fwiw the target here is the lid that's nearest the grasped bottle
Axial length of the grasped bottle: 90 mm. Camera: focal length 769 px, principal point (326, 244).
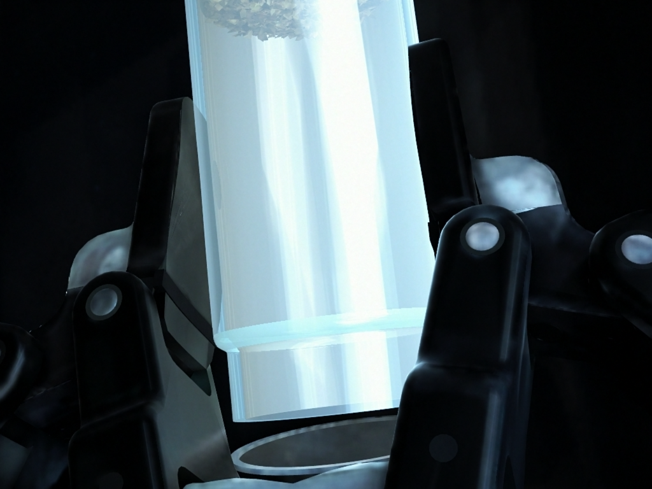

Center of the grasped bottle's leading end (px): (343, 409)
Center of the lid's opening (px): (348, 439)
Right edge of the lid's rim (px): (458, 423)
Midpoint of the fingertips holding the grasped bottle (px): (308, 101)
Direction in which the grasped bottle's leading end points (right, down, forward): [0.11, 0.98, -0.16]
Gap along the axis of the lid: 6.6 mm
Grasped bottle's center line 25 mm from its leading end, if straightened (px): (323, 266)
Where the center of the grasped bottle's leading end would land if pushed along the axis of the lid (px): (349, 447)
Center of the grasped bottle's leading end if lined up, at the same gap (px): (343, 403)
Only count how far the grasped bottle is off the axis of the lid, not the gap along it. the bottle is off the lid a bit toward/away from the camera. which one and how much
toward, 7.2 mm
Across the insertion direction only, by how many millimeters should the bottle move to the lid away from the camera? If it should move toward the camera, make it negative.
+7.2 mm
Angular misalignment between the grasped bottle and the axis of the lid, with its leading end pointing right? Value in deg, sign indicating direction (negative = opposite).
-1.7
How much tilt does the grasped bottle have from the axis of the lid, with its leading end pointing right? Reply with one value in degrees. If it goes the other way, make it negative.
-1.7
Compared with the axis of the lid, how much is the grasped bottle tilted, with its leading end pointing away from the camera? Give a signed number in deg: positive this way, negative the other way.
-5.6
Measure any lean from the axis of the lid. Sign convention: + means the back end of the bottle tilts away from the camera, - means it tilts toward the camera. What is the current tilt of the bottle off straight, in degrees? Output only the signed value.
+5.6
